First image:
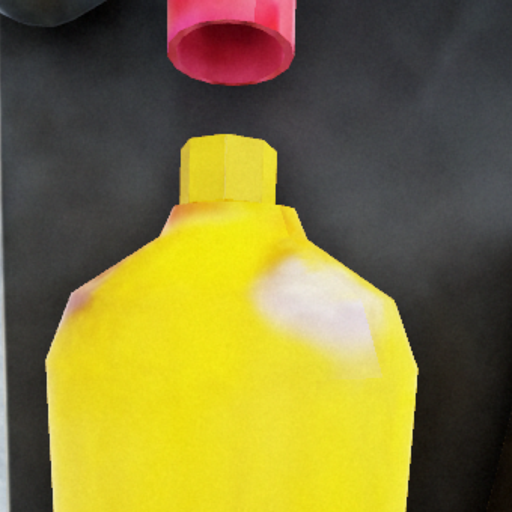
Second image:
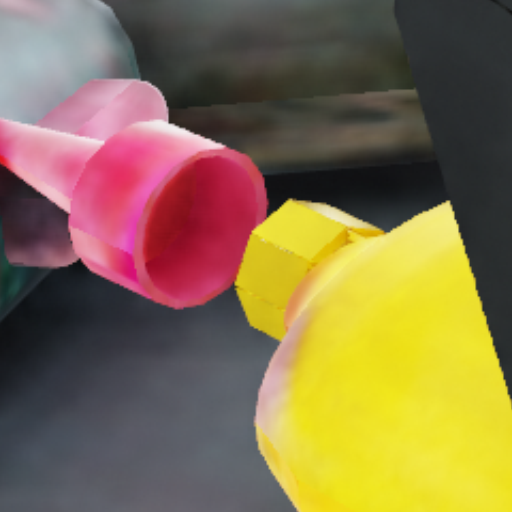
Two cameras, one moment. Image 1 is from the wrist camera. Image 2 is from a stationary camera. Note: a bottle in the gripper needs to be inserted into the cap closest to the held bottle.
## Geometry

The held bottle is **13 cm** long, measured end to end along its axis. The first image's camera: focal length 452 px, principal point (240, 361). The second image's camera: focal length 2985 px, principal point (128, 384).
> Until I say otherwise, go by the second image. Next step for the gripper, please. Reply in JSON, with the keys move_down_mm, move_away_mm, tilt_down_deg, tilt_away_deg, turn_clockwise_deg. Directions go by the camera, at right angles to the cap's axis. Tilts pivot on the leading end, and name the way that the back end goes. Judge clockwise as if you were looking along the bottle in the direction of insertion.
{"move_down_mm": 0.7, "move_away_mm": 0.1, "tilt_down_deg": 0, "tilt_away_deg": -1, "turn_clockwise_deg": 0}
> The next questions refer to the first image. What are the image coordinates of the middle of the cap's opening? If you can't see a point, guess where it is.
(230, 55)
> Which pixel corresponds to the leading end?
(228, 151)
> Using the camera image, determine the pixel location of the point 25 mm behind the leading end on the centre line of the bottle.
(224, 308)
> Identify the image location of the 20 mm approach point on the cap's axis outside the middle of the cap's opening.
(225, 187)
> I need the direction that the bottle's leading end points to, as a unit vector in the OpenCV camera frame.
[0.03, -0.99, -0.13]
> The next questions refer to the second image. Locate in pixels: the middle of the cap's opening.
(199, 228)
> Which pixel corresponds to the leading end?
(288, 264)
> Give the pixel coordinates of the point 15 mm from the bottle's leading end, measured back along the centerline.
(385, 312)
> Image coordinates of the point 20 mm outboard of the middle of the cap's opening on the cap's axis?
(320, 287)
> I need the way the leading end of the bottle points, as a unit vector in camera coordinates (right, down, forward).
[-0.63, -0.35, 0.69]
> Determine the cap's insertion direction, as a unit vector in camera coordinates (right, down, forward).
[-0.63, -0.35, 0.70]
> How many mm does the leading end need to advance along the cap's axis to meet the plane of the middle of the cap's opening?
14.5 mm
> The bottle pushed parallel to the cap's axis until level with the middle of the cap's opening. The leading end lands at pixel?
(202, 222)
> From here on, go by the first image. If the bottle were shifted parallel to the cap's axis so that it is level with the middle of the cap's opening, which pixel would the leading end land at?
(232, 53)
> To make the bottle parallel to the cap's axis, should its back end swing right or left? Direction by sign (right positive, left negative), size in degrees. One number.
-1
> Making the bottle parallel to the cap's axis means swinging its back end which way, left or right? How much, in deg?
1° left
